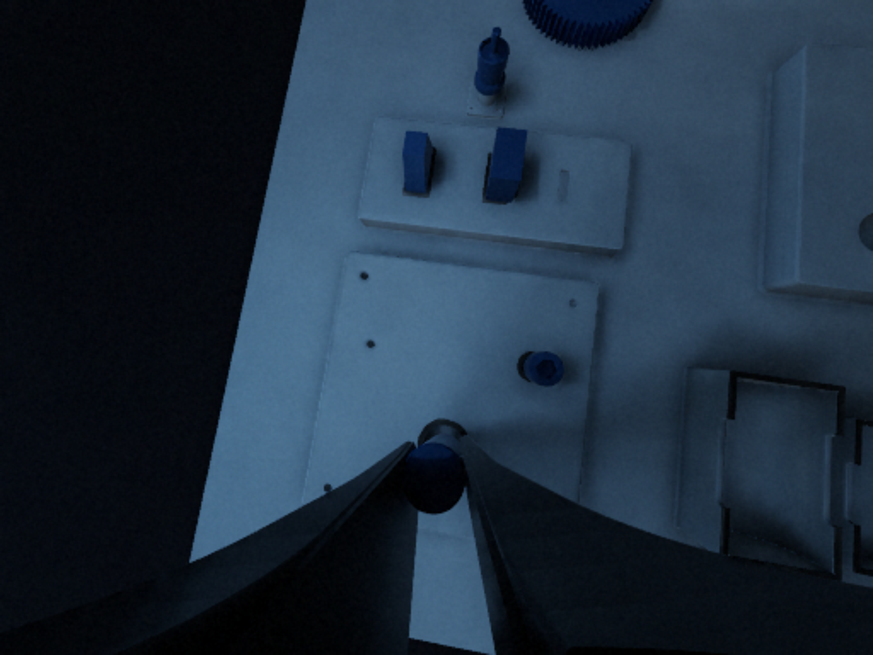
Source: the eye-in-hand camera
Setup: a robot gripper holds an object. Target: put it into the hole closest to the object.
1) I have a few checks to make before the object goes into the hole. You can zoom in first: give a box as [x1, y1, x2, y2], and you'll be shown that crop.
[340, 360, 550, 570]
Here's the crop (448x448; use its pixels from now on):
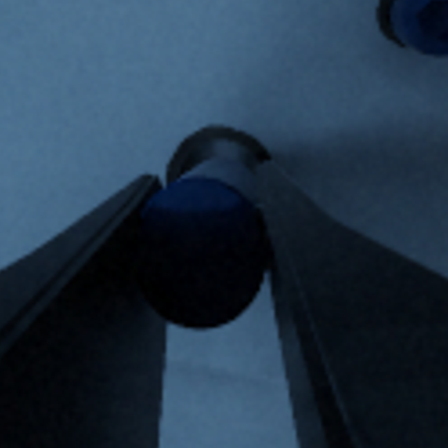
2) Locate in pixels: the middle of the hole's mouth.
(221, 185)
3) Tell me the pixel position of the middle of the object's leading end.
(222, 202)
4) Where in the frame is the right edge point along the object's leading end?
(263, 205)
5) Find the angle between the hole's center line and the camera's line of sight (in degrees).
16.8°
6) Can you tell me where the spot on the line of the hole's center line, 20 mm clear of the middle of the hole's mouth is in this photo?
(219, 224)
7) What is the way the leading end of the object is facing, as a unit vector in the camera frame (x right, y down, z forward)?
[0.08, 0.30, 0.95]
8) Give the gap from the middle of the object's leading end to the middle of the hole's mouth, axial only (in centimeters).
0.22 cm
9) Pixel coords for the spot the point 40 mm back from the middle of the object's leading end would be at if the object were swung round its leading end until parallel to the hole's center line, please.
(215, 311)
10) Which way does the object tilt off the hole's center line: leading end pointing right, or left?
Right
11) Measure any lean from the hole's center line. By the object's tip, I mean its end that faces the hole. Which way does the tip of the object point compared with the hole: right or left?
Right
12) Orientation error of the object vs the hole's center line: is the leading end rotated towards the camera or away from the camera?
Away
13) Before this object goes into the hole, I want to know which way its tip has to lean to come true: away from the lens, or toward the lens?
Toward the lens
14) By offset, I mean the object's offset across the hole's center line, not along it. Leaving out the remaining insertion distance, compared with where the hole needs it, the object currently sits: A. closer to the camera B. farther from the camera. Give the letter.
B
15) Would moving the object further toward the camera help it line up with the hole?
Yes
